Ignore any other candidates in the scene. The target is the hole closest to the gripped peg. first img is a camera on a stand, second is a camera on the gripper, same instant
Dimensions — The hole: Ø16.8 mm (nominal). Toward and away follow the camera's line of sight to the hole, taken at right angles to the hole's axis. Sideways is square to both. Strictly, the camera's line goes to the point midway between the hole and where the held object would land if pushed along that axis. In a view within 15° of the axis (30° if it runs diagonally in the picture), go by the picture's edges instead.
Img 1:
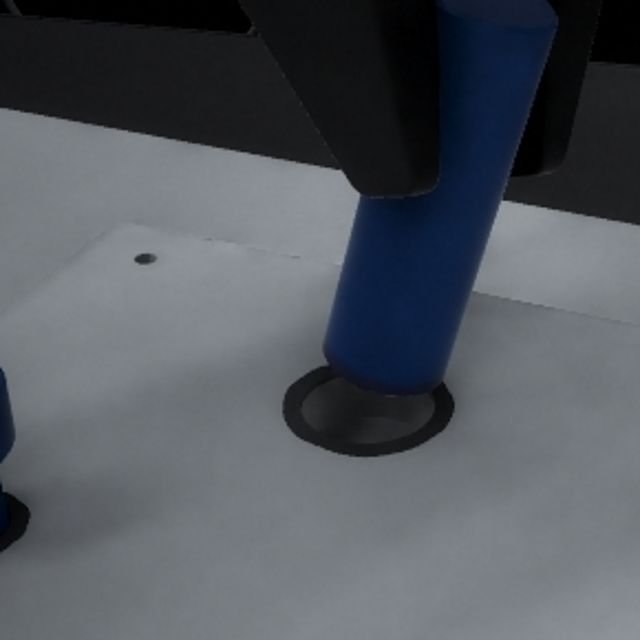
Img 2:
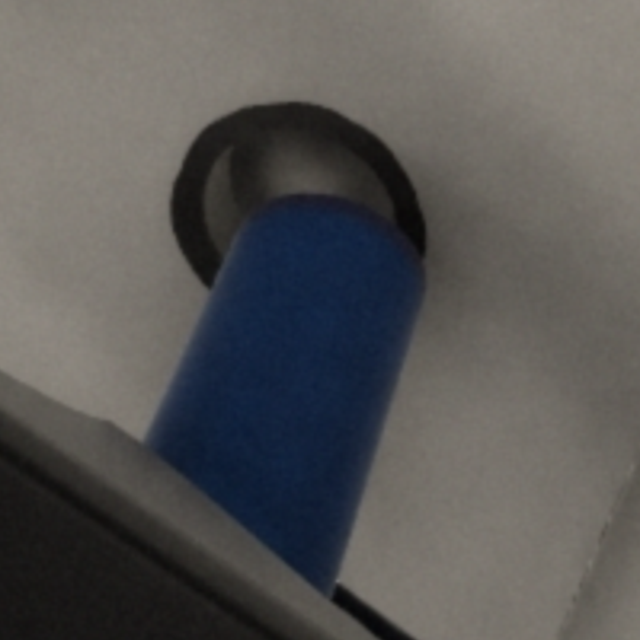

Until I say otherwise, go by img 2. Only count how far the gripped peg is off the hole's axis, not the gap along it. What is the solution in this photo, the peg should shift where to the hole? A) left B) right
A

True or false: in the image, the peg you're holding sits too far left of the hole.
False

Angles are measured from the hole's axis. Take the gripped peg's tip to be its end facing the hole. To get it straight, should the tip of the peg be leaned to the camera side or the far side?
Lean it 13° to the far side.
